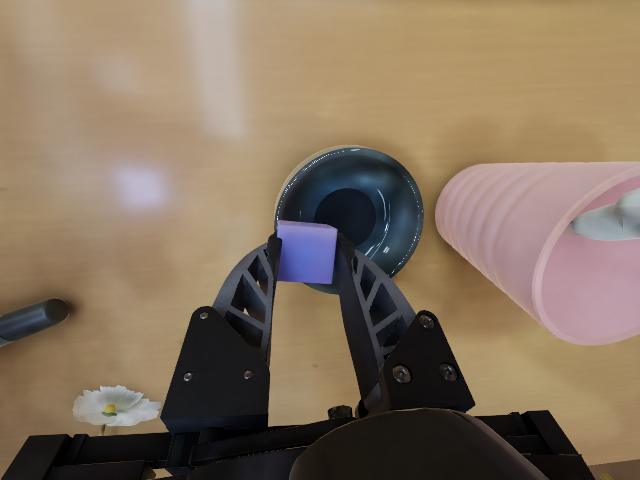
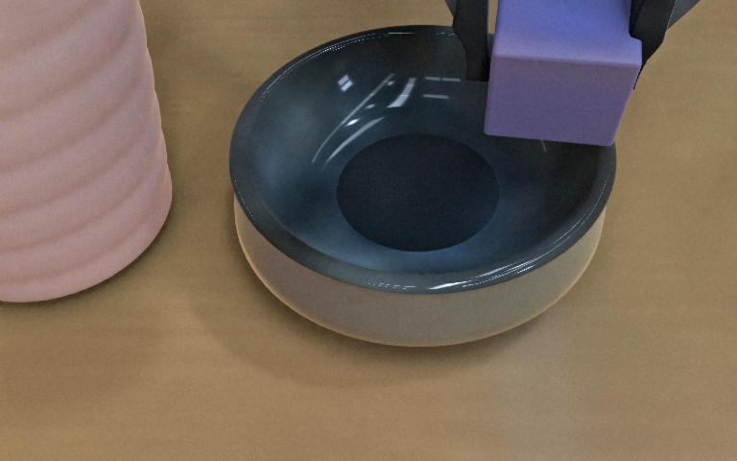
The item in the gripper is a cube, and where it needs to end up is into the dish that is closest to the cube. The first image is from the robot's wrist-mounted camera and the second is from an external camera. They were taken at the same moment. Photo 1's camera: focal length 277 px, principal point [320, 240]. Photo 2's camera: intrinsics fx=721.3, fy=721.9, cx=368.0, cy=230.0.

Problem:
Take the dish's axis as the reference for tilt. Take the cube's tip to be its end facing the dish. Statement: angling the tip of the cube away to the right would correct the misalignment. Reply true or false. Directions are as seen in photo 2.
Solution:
false

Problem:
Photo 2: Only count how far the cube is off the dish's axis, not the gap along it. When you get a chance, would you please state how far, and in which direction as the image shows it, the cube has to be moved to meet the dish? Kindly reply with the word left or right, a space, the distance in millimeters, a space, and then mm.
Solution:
left 29.9 mm

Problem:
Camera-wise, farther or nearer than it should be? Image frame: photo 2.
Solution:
Farther

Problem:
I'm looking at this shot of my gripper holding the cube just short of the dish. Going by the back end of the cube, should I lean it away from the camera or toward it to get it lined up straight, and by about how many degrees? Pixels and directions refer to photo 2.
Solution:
Away from the camera, 12°

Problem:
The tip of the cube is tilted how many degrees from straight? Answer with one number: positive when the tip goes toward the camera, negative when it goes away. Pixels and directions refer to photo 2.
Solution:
-12°

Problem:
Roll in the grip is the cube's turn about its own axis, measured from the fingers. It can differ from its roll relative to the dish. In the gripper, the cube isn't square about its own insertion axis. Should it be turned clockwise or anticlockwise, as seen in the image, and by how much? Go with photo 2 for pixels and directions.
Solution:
anticlockwise, 2°

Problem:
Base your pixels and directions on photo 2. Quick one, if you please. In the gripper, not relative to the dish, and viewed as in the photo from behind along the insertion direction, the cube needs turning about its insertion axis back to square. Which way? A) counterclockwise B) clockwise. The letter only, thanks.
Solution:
A
